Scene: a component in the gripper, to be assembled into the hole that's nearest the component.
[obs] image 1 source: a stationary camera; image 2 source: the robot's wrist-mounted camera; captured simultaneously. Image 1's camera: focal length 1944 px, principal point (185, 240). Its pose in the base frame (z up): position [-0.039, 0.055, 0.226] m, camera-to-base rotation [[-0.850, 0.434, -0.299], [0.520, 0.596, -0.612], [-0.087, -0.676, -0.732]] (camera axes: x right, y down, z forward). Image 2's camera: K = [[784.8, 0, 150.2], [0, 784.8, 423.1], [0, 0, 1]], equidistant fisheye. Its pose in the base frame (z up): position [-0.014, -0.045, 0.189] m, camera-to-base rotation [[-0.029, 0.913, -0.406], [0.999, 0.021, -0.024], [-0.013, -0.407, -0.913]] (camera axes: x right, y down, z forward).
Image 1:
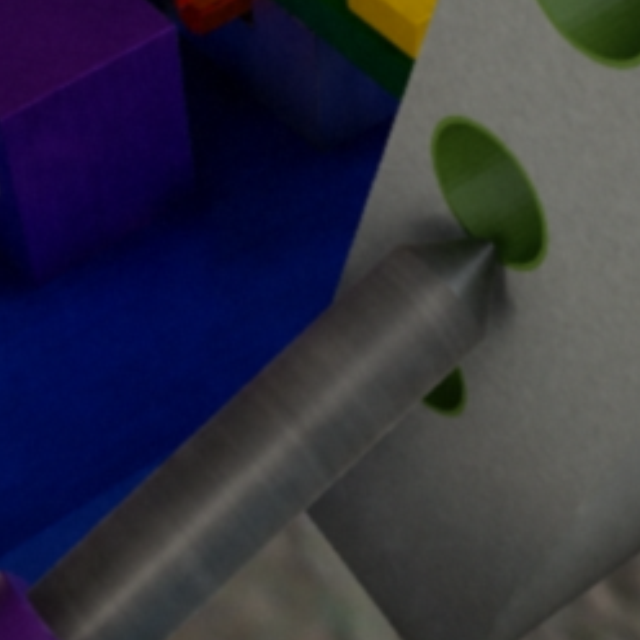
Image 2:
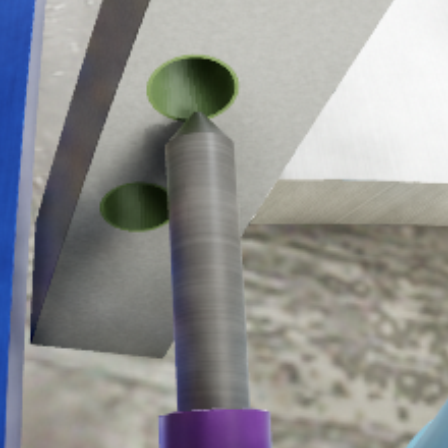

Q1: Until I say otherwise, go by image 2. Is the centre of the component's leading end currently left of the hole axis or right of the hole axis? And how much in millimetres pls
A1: right, 0.3 mm
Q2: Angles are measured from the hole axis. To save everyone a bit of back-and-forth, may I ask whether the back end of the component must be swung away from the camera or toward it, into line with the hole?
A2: Toward
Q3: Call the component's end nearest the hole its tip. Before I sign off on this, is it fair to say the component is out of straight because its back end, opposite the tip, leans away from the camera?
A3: Yes
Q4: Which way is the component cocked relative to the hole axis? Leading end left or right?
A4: right
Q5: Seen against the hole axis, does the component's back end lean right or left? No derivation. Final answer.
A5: left
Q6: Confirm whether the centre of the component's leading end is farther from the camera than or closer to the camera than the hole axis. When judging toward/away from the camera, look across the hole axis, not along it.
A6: farther
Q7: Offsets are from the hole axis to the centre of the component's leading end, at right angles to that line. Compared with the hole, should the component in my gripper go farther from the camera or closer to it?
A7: It should go closer to the camera.
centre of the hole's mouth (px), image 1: (488, 194)
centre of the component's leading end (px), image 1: (490, 244)
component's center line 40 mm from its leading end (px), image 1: (174, 541)
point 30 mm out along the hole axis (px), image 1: (221, 357)
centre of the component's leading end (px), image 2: (197, 114)
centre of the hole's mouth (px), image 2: (192, 89)
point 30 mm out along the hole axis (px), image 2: (207, 222)
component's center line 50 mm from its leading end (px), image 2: (213, 394)
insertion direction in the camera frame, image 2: [-0.04, -0.91, 0.41]
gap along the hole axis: 0.4 mm
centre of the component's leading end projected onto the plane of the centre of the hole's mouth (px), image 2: (197, 112)
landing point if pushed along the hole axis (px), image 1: (493, 242)
